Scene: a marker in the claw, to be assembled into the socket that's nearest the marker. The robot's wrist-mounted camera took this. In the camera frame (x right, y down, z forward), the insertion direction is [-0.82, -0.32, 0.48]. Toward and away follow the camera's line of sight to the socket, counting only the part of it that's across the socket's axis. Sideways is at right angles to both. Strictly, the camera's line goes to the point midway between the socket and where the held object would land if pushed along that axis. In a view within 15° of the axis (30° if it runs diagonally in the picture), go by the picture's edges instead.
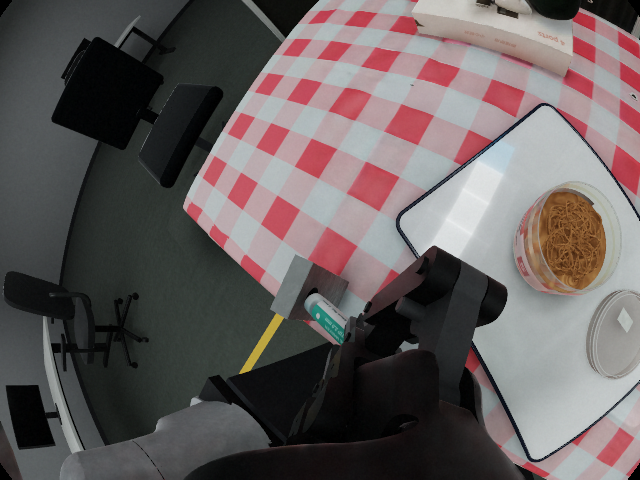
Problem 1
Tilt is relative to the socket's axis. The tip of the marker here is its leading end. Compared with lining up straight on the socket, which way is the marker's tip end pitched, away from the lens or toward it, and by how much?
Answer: Away from the lens, 18.8°
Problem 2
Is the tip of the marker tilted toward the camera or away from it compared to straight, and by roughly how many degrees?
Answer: Away from the camera, 18.8°
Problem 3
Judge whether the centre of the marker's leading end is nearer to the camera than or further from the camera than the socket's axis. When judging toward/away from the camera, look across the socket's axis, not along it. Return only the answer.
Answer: Nearer
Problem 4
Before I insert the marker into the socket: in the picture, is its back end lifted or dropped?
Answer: Dropped
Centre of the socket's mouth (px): [311, 297]
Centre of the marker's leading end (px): [312, 301]
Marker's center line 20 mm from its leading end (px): [327, 316]
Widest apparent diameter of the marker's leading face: 21 px
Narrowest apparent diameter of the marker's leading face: 14 px
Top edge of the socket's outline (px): [316, 287]
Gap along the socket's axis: 6 mm
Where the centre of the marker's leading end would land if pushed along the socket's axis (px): [306, 298]
